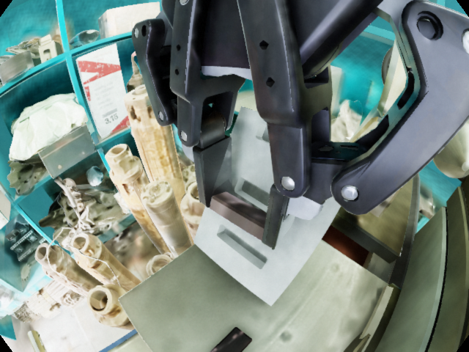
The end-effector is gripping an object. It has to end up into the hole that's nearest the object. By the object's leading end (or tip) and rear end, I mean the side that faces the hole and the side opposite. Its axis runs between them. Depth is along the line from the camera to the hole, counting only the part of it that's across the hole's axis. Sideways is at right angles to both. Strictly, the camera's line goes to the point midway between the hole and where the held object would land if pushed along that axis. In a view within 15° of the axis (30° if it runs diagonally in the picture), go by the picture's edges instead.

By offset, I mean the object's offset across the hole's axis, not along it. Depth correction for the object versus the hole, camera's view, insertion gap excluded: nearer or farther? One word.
nearer

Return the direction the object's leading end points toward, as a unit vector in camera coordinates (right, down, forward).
[0.57, -0.11, 0.81]

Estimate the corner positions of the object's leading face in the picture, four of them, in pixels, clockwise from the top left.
(225, 190), (280, 220), (275, 233), (222, 203)

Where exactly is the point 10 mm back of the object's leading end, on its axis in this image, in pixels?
(239, 216)

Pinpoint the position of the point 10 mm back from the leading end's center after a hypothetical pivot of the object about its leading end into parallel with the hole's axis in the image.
(239, 214)

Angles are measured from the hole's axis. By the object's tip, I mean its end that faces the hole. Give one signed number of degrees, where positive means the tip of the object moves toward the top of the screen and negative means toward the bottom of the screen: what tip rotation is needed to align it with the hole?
-3.4

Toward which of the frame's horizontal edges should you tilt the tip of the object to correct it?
Toward the bottom edge

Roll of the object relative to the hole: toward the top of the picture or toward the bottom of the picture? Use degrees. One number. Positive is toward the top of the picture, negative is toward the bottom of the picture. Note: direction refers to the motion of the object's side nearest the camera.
4.1

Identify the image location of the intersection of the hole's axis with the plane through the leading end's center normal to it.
(257, 201)

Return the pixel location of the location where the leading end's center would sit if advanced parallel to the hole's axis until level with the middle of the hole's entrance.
(254, 209)

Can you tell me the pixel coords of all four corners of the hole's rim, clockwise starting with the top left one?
(239, 176), (296, 209), (287, 225), (233, 191)

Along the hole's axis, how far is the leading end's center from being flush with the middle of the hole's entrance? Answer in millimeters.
6 mm

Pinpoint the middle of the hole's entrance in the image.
(262, 199)

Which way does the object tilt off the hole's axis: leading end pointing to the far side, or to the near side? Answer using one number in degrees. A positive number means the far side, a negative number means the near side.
-1.6
